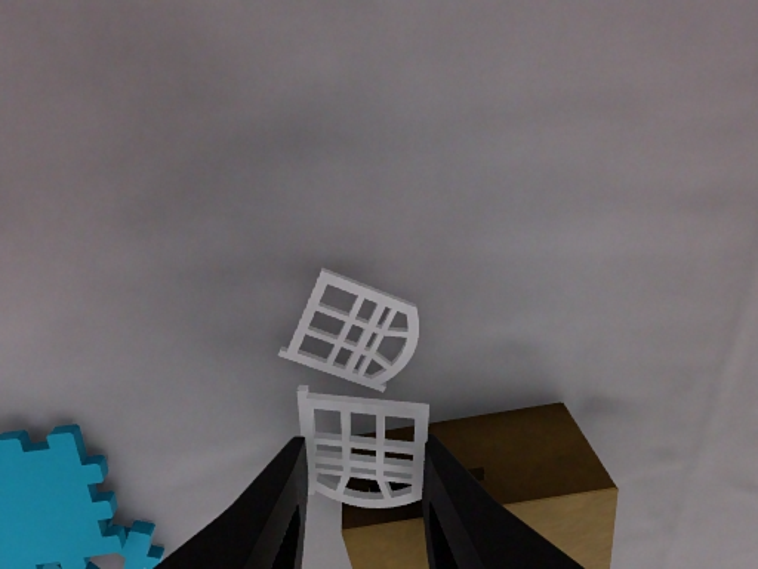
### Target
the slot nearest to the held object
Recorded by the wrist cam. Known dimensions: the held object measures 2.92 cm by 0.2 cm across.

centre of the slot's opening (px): [426, 482]
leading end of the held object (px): [364, 503]
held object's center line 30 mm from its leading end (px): [362, 410]
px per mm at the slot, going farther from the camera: 3.2
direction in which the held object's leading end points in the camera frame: [0.00, 0.91, 0.42]
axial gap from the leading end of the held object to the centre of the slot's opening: 2.9 mm
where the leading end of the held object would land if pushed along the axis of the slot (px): [366, 511]

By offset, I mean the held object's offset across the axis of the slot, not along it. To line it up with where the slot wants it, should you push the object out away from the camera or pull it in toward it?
Push out

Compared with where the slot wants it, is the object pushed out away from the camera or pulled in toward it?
Pulled in

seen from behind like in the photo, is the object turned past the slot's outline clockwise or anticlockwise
clockwise

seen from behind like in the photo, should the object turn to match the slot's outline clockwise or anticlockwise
anticlockwise

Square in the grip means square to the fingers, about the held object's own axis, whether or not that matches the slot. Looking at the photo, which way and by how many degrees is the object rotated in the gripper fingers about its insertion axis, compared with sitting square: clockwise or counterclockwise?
clockwise, 10.0°

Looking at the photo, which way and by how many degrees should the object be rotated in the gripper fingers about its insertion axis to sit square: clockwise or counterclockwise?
counterclockwise, 10.0°

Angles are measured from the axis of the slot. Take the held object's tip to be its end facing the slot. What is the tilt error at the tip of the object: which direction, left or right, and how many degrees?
Left, 9.5°

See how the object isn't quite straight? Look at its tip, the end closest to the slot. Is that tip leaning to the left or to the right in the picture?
Left
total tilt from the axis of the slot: 9.5°
